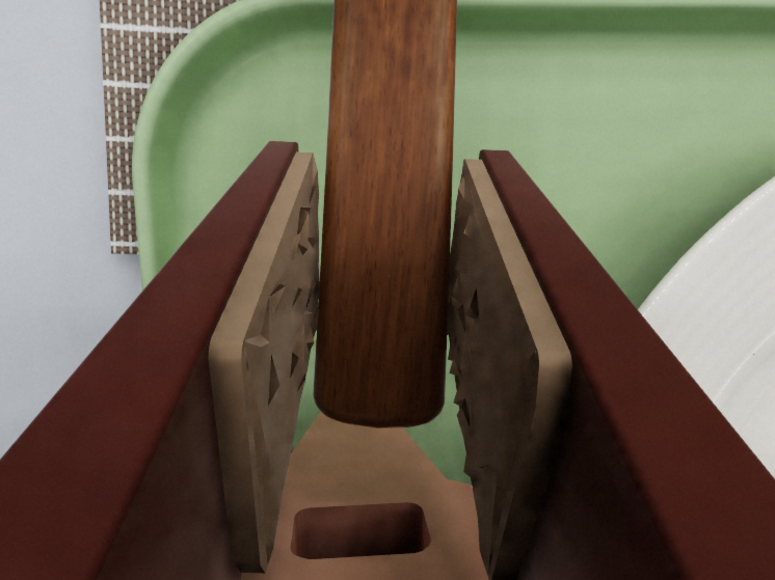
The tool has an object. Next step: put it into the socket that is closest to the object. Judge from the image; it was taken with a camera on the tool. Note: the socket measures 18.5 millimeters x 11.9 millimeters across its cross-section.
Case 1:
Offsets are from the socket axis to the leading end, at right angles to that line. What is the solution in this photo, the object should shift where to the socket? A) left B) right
A

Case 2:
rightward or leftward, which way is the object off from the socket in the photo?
rightward

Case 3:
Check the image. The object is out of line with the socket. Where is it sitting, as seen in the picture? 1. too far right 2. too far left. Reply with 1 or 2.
1

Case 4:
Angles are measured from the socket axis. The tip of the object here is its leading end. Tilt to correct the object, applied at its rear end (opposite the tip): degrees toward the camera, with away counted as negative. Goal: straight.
5°

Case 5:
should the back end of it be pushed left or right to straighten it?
left

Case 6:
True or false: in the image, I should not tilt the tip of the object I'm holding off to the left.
True
